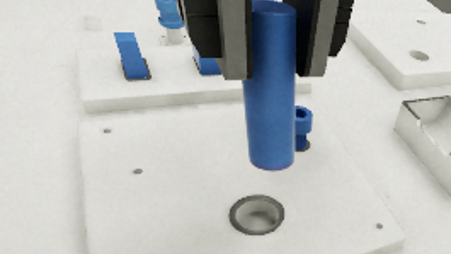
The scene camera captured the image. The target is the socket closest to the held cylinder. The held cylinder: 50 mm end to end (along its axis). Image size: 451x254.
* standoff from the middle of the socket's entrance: 25.5 mm
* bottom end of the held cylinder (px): x=272, y=159
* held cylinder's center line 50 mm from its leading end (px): x=268, y=6
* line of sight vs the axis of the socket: 39.5°

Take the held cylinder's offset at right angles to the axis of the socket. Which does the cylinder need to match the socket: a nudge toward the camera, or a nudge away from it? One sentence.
It needs a nudge toward the camera.

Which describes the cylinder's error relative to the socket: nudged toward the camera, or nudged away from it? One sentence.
It's nudged away from the camera.
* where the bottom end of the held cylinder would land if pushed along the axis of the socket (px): x=273, y=204
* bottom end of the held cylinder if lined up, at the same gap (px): x=254, y=168

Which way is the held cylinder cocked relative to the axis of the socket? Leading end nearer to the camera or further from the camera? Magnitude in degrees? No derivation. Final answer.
nearer, 8.0°

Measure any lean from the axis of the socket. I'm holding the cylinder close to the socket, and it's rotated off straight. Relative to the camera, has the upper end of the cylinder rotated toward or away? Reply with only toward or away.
away
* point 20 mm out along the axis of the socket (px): x=255, y=179

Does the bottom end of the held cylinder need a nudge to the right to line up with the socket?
no

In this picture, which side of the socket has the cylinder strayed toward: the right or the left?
It has strayed toward the right.
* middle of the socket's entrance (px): x=257, y=214
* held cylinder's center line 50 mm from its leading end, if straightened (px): x=269, y=15
